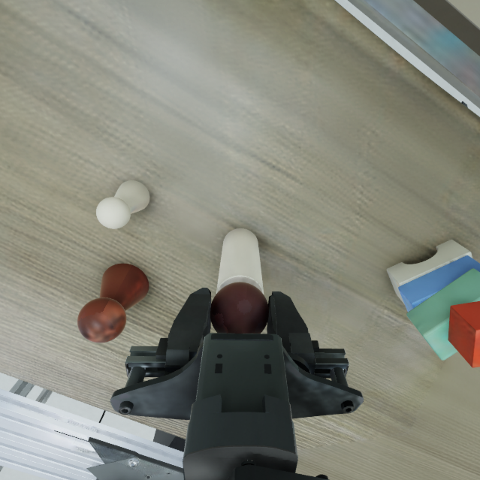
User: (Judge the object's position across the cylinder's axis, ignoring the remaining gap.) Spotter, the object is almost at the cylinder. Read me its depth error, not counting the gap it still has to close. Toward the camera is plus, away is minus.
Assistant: +3 mm

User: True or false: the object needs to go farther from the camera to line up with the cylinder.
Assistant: True
